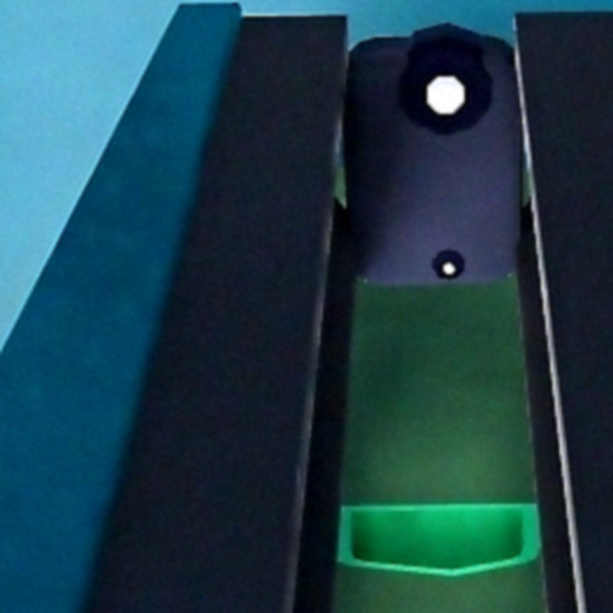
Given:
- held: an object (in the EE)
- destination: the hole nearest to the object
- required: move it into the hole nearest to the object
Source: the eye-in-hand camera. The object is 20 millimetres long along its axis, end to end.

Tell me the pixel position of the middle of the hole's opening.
(436, 539)
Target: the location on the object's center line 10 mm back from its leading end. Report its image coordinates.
(434, 155)
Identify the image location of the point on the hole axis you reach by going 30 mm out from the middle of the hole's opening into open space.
(439, 270)
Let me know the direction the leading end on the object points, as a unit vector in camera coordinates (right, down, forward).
[0.00, 0.93, 0.36]
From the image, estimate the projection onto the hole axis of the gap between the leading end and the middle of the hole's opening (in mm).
29.5
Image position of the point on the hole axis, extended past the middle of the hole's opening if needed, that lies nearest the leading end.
(439, 275)
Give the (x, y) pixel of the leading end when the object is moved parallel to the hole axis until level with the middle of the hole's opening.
(434, 542)
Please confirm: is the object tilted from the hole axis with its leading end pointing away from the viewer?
no
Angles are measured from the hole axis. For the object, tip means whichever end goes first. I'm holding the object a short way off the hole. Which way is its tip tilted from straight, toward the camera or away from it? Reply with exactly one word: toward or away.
toward
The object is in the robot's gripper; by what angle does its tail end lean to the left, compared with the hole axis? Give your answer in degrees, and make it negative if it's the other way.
+1
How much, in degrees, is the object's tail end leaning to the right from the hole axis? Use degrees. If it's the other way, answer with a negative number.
-1
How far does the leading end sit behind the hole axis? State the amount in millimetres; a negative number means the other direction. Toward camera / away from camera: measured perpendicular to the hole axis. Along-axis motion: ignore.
-0.4
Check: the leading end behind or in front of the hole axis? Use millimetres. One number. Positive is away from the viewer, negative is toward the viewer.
-0.4
